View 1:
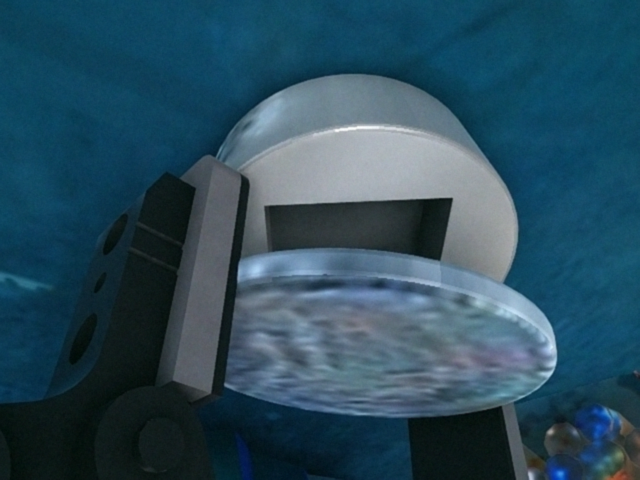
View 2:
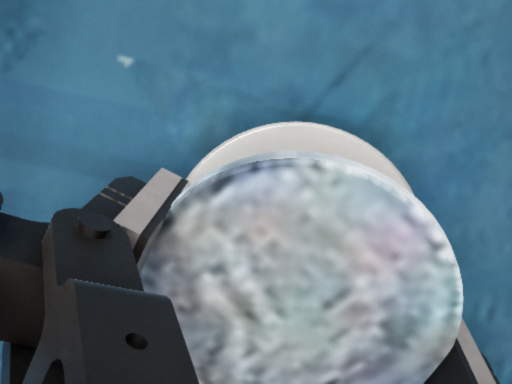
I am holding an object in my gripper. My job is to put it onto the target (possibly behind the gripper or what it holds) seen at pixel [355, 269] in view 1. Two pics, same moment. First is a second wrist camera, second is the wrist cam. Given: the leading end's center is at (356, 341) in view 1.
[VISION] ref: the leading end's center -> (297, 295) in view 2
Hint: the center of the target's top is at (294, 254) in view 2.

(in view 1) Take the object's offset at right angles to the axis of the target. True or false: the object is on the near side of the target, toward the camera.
False
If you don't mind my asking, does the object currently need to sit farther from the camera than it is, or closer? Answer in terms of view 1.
closer
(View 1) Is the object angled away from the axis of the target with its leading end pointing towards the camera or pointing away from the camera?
towards
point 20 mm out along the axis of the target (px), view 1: (370, 357)
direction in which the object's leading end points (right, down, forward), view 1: [0.10, -0.84, 0.53]
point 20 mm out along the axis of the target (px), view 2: (294, 277)
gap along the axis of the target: 12.2 mm
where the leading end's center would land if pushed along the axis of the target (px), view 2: (296, 279)
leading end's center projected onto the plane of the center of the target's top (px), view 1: (348, 290)
